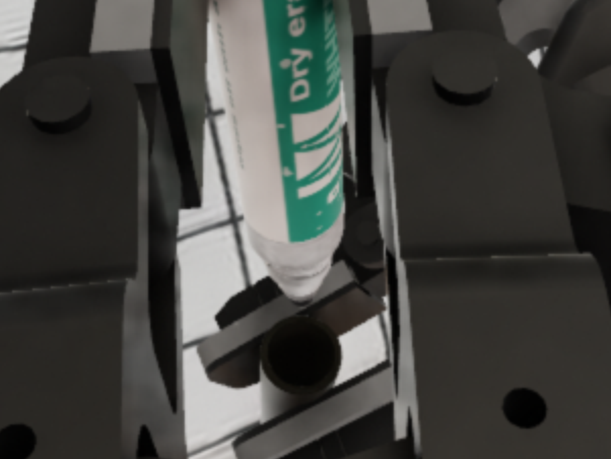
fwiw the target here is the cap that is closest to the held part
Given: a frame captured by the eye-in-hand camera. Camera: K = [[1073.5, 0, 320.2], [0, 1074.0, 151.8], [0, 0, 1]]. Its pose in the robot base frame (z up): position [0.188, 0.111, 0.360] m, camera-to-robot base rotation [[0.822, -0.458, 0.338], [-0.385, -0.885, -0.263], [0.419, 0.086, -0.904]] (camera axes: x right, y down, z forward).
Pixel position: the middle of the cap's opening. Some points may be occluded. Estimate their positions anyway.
[301, 353]

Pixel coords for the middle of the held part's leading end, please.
[302, 304]

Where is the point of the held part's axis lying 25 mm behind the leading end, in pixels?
[295, 236]

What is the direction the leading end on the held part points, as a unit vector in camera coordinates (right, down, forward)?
[0.03, 0.56, 0.83]

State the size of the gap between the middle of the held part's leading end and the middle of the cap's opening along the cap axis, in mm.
13.7

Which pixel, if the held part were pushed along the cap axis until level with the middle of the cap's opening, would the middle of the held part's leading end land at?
[298, 332]

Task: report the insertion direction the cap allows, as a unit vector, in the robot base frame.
[0.00, -0.65, -0.76]

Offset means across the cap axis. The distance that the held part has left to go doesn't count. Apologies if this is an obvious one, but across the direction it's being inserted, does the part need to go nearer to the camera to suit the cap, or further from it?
nearer

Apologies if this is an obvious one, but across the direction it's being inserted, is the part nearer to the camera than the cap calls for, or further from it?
further

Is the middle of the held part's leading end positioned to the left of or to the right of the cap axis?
left

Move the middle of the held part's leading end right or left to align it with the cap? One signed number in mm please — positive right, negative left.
1.1

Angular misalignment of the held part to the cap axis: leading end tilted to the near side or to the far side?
near side

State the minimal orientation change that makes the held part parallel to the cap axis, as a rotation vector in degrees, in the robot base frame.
[6, 2, -2]

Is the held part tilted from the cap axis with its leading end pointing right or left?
right

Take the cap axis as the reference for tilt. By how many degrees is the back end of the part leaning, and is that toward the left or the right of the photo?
6°, toward the left.
